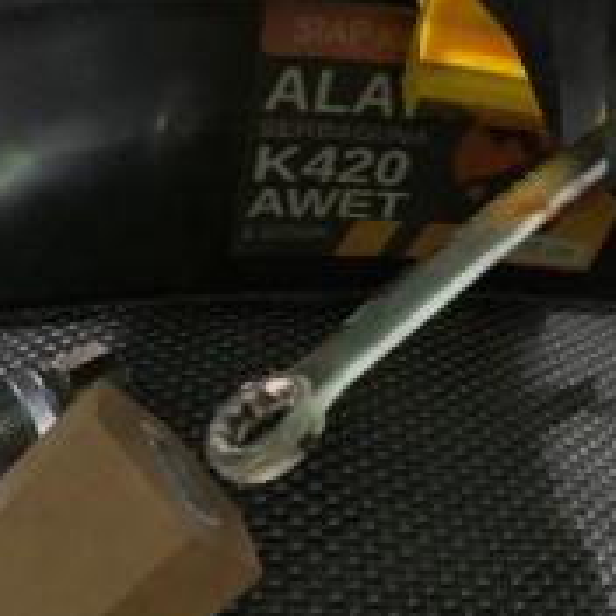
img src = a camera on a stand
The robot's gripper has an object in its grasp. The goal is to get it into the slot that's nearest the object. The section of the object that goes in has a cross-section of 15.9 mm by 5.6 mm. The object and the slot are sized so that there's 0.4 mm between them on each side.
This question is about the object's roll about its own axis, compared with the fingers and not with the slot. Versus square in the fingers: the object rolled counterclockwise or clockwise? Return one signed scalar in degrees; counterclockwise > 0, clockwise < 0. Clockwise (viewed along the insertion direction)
-31
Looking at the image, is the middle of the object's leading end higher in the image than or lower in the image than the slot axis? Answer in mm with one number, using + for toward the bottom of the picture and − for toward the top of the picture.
2.7
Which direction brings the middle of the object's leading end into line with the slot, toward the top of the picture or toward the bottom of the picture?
up
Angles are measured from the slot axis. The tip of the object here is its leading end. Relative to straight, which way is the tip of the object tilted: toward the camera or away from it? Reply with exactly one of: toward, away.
toward
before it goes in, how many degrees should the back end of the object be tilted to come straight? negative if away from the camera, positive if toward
+8°
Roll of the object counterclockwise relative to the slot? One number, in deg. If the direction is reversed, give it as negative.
-21
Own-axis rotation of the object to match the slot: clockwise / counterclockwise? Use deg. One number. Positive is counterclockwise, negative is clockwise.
21
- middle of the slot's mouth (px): (179, 471)
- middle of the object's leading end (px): (216, 467)
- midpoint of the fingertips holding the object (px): (598, 179)
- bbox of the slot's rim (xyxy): [145, 425, 216, 521]
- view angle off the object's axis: 88°
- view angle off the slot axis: 77°
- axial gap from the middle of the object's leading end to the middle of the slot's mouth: 4.1 mm
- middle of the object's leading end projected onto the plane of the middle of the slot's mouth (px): (192, 489)
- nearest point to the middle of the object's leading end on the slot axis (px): (203, 450)
